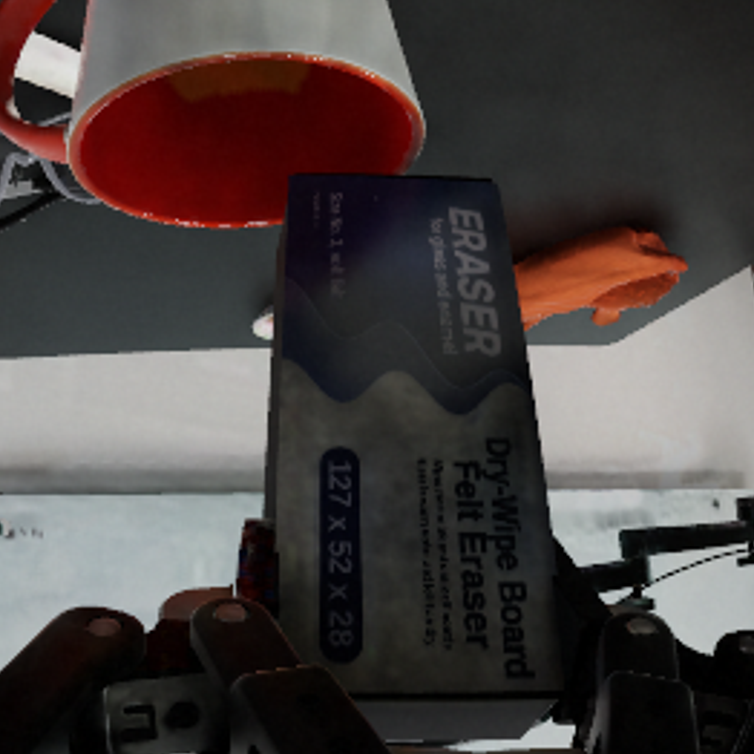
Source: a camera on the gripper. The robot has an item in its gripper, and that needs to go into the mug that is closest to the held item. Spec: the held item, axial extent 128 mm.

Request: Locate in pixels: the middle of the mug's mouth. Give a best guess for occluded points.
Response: (246, 156)
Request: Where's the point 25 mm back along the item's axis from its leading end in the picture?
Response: (389, 284)
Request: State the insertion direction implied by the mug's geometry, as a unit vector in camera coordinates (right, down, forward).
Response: [-0.06, -0.99, 0.13]
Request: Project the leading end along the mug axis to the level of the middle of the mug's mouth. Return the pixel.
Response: (374, 165)
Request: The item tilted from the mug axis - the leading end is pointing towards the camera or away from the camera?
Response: away
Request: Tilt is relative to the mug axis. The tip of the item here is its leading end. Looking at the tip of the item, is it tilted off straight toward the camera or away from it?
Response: Away
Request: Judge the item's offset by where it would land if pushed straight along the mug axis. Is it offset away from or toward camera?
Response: Away
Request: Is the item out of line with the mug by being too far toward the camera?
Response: No
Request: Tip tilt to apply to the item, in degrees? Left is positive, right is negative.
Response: +2°
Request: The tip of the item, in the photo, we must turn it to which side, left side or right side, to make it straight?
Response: left
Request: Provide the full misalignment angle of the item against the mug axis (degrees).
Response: 24
